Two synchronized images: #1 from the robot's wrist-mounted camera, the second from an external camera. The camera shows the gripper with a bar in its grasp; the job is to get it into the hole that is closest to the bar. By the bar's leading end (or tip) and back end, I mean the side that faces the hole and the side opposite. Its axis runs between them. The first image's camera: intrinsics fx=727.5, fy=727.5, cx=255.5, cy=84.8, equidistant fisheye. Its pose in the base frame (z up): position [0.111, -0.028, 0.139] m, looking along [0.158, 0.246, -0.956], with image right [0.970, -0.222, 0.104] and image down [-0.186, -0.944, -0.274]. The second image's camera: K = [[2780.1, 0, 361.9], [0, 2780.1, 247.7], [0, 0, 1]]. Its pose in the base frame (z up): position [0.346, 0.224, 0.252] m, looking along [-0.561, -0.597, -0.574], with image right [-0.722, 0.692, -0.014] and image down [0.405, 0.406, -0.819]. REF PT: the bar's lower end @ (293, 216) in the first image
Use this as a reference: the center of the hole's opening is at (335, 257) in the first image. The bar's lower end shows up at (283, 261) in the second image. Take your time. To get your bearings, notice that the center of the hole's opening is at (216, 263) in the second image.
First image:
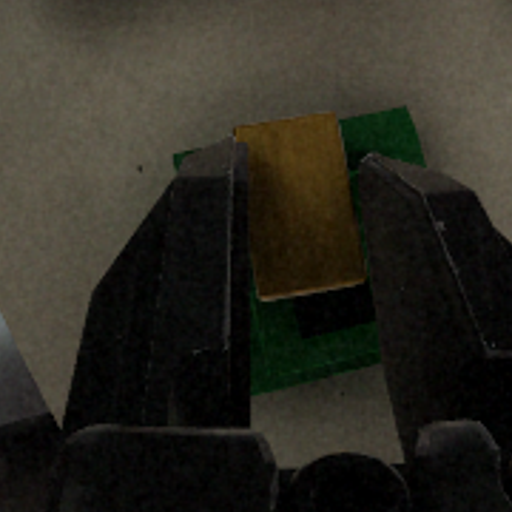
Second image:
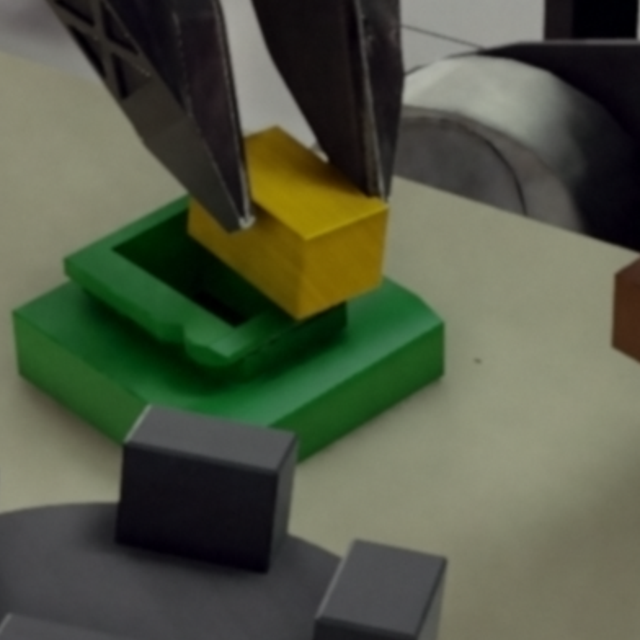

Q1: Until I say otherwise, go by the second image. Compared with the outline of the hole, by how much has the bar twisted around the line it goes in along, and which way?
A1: Clockwise, 4°.
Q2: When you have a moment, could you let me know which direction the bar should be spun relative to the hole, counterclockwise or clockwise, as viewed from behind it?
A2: Counterclockwise
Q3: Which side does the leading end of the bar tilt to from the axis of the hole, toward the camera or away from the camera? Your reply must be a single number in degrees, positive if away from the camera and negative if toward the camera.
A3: 0
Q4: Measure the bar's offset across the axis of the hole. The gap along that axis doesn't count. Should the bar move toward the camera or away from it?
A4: away
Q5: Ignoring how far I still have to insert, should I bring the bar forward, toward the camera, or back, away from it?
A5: I should bring it back.
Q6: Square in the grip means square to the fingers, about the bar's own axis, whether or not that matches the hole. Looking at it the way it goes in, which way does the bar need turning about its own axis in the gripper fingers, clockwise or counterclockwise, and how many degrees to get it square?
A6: 9° clockwise
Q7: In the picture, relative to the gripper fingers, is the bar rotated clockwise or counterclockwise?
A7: It's rotated counterclockwise.
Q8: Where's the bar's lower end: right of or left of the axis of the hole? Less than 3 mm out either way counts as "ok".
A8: right
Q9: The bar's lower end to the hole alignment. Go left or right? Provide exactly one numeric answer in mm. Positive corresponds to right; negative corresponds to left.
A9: -9.6
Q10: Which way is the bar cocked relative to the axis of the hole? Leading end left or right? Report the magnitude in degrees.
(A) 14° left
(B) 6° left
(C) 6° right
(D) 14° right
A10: B
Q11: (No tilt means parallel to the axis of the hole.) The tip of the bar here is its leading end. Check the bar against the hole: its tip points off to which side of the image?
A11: Left
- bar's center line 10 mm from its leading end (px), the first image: (297, 206)
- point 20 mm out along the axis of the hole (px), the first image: (366, 251)
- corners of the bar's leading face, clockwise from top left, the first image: (233, 147), (327, 132), (355, 285), (257, 302)
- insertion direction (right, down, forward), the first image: [-0.10, 0.27, 0.96]
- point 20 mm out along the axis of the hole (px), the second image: (210, 146)
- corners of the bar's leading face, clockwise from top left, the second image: (184, 234), (270, 201), (384, 288), (296, 324)
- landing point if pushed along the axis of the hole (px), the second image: (283, 270)
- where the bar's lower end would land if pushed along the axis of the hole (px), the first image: (292, 217)
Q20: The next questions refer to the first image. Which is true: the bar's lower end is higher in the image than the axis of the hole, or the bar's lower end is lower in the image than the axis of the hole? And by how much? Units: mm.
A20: higher, 6.8 mm
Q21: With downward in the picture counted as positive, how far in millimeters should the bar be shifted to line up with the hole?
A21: +6.8 mm
